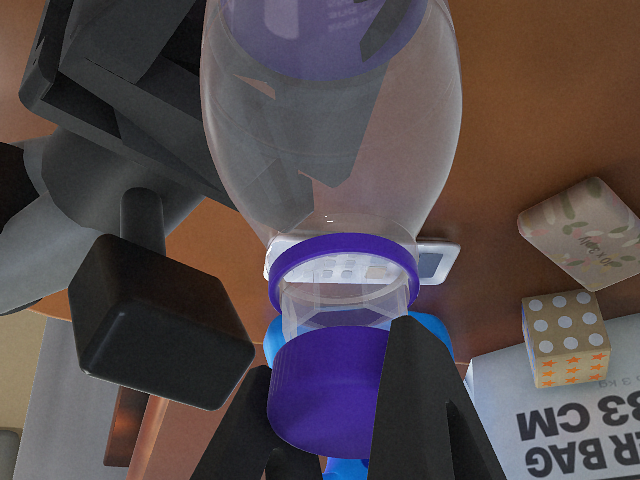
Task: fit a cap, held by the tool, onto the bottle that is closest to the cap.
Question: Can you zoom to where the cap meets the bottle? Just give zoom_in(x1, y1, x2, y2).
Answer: zoom_in(200, 220, 460, 480)
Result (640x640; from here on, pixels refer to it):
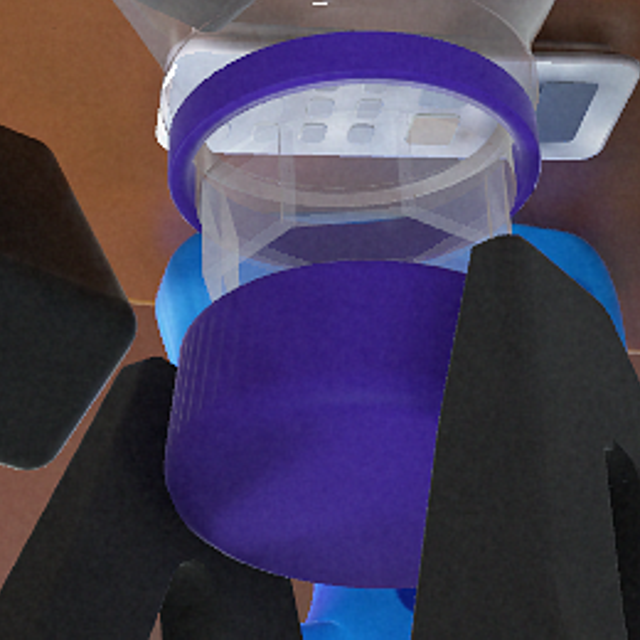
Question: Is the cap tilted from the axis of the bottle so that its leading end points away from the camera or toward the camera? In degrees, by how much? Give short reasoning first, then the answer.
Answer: If it were straight, the cap would be seen about 64° from end-on
It's seen about 59° from end-on
Its rear end leans 64 - 59 = 5° toward the camera, so its leading end points away from the camera
=> away, 5 deg
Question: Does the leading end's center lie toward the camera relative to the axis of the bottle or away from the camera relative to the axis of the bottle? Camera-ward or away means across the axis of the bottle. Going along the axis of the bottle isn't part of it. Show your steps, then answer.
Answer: Leading end at [374, 368], bottle at [363, 291]
Gap along the axis ≈ 4.2 mm
Pushed straight on, it lands at [371, 318]
Its miss has a component of 27.8 px away from the camera
Scale that way ≈ 6.24 px/mm
Offset = 27.8 / 6.24 = 4.5 mm
=> away
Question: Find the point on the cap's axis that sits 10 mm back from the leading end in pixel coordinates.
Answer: [372, 490]
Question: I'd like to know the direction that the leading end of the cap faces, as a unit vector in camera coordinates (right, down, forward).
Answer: [0.04, -0.75, 0.66]
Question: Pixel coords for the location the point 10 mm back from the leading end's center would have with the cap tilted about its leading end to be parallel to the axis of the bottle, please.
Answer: [383, 495]
